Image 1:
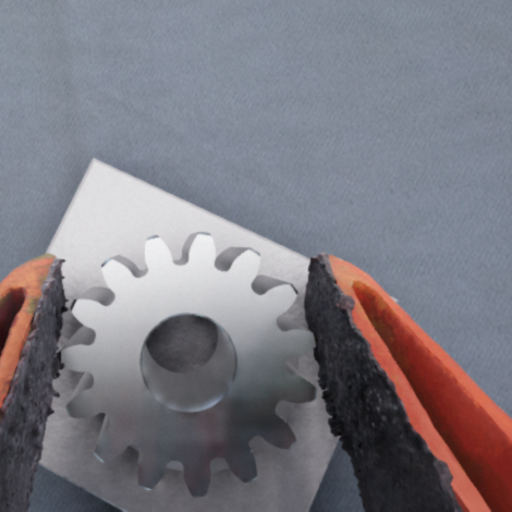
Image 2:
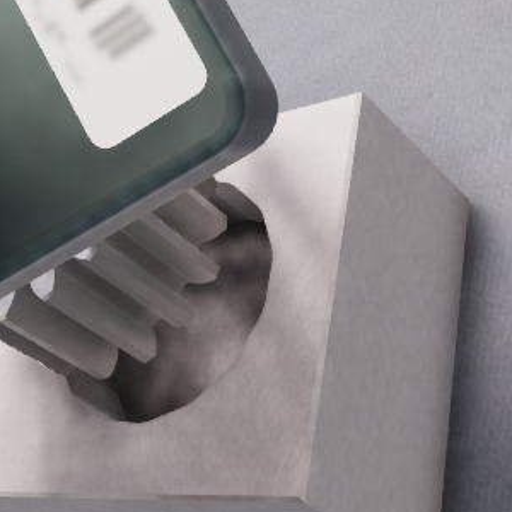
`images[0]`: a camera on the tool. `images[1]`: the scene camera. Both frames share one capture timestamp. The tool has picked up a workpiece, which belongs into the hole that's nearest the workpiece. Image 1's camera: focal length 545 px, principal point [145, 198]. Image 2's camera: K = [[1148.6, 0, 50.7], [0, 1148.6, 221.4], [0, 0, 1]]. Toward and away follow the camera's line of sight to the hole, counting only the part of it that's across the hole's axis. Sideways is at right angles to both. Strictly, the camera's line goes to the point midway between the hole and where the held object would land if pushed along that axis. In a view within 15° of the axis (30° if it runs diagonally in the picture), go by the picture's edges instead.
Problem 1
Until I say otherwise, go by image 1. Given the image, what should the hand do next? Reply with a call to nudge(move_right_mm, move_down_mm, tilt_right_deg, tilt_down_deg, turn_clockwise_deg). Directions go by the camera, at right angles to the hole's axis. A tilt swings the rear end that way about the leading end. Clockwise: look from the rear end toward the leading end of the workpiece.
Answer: nudge(3.0, 6.8, -3, -4, 0)
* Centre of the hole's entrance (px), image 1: [195, 365]
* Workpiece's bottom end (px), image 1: [181, 335]
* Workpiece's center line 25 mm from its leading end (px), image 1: [188, 361]
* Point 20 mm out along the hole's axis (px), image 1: [197, 382]
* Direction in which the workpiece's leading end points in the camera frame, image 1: [0.02, 0.08, 1.00]
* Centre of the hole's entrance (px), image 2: [158, 296]
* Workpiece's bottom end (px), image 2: [118, 260]
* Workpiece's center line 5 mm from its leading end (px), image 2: [100, 247]
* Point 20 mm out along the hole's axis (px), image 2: [78, 241]
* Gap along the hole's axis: 5.4 mm
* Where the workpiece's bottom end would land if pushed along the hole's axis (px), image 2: [138, 274]
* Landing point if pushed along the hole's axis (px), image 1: [181, 333]
